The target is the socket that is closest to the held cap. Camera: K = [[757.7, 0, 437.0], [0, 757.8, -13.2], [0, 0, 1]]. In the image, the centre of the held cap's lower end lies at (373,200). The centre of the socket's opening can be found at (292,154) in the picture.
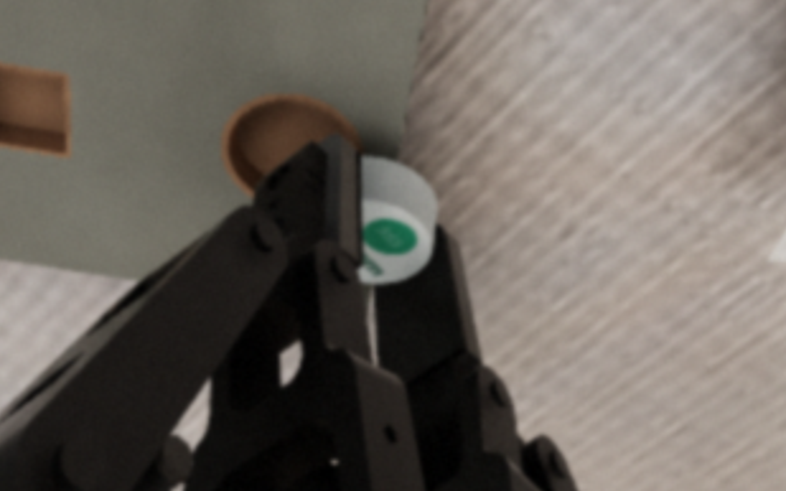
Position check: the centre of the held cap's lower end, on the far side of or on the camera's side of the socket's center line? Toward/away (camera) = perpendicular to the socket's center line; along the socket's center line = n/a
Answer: far side
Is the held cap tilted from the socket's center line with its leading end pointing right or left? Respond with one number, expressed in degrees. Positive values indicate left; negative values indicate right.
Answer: -0.9
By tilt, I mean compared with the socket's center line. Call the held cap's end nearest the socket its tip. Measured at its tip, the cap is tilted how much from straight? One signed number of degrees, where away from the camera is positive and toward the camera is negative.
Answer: -10.8°
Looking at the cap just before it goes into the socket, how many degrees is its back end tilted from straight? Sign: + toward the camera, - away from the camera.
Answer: -10.8°
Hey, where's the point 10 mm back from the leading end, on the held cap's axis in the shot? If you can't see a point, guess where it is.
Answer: (366,234)
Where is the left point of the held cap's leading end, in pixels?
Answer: (310,184)
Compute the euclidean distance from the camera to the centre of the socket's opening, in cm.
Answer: 19.3 cm
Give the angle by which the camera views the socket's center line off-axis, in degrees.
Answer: 38.8
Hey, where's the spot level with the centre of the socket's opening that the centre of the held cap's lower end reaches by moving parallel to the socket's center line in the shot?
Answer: (376,181)
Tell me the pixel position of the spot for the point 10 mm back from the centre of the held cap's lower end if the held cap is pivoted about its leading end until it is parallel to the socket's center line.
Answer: (368,229)
